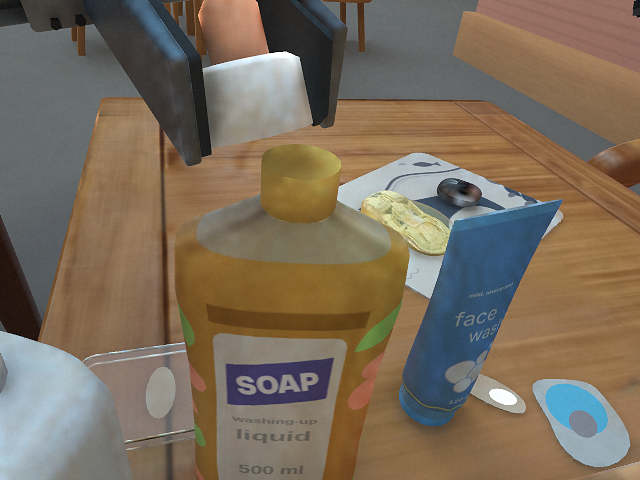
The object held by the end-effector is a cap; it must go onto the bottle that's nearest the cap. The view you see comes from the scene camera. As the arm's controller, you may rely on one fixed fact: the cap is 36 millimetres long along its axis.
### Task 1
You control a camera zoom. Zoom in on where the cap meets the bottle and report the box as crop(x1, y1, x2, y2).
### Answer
crop(120, 0, 410, 290)
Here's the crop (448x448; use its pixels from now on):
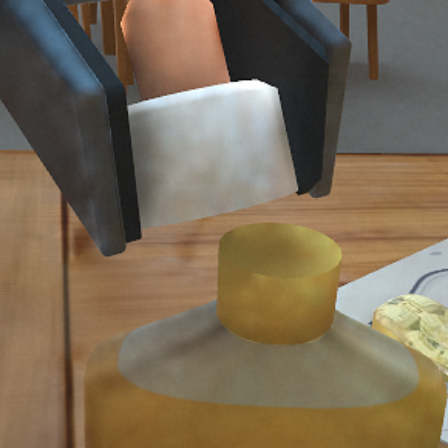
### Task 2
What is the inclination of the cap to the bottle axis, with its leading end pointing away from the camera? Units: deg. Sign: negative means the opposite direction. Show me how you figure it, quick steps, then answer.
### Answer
If it were straight, the cap would be seen about 67° from end-on
It's seen about 85° from end-on
Its rear end leans 85 - 67 = 18° away from the camera, so its leading end points toward the camera
Answer: -18
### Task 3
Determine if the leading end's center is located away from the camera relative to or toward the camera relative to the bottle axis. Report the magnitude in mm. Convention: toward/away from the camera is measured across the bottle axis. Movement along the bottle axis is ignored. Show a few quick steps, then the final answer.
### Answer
Leading end at [214, 207], bottle at [280, 248]
Gap along the axis ≈ 11.6 mm
Pushed straight on, it lands at [213, 265]
Its miss has a component of 21.5 px toward the camera
Scale that way ≈ 2.31 px/mm
Offset = 21.5 / 2.31 = 9.3 mm
Answer: toward, 9.3 mm
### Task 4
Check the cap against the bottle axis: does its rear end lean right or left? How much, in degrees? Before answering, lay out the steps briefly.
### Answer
Leading end at [214, 207]
30 mm back along its center line: [170, 27]
If it were straight, that would be at [219, 25]
The difference has a component of 53.9 px left
At about 6.29 px/mm, that's 53.9 / 6.29 = 8.6 mm
Its rear end leans asin(8.6 / 30) = 17° that way, so its leading end points right
Answer: left, 17 deg
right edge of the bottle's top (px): [342, 252]
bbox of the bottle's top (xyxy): [218, 222, 342, 278]
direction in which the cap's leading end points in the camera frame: [0.21, 0.92, 0.32]
